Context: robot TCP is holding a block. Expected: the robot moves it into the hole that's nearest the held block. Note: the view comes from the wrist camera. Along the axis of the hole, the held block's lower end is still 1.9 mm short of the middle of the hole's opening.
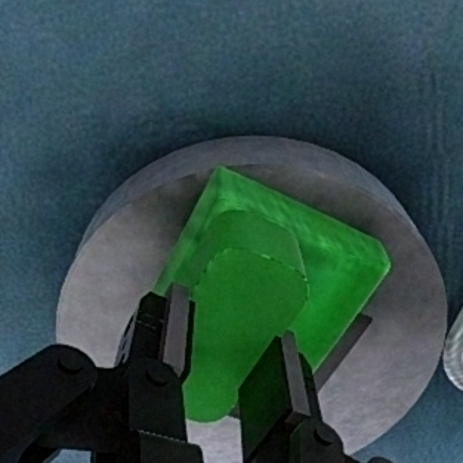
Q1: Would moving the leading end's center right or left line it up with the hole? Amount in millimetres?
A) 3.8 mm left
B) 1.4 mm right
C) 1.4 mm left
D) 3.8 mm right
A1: A
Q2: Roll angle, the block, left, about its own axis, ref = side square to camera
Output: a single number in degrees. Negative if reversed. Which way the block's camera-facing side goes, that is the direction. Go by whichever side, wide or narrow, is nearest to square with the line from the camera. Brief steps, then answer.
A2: Across its leading end, its midline runs from [175, 244] to [332, 311]
Square to the camera, that would run from [168, 289] to [345, 268]
So it's rolled about 34° right
So: -34
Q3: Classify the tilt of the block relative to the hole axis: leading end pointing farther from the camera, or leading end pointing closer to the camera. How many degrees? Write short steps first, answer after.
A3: Leading end at [257, 279]
30 mm back along its center line: [263, 329]
If it were straight, that would be at [263, 329]
The difference has a component of 0.0 px closer to the camera
At about 2.59 px/mm, that's 0.0 / 2.59 = 0.0 mm
Its back end leans asin(0.0 / 30) = 0° that way
So: 0°
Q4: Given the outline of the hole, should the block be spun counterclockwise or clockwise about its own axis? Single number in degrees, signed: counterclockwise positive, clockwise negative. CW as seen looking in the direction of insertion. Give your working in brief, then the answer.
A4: Across its leading end, its midline runs from [175, 244] to [332, 311]
Matched to the hole, that would run from [175, 244] to [332, 310]
So it's rolled about 0°
So: 0
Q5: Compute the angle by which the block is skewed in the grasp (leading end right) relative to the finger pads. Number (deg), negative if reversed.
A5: 0
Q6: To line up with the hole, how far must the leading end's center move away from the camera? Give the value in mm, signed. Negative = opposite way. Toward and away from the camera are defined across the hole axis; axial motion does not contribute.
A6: 35.4
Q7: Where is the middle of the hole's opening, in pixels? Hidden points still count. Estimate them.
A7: [254, 354]
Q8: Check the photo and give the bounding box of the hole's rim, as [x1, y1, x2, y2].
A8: [141, 251, 374, 434]
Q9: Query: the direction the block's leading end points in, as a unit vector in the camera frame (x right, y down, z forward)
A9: [-0.01, -0.48, 0.88]
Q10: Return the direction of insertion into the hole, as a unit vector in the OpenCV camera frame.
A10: [-0.02, -0.48, 0.88]
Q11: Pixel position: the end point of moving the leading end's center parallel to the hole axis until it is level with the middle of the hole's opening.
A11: [257, 276]
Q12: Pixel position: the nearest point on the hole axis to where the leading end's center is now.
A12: [255, 357]
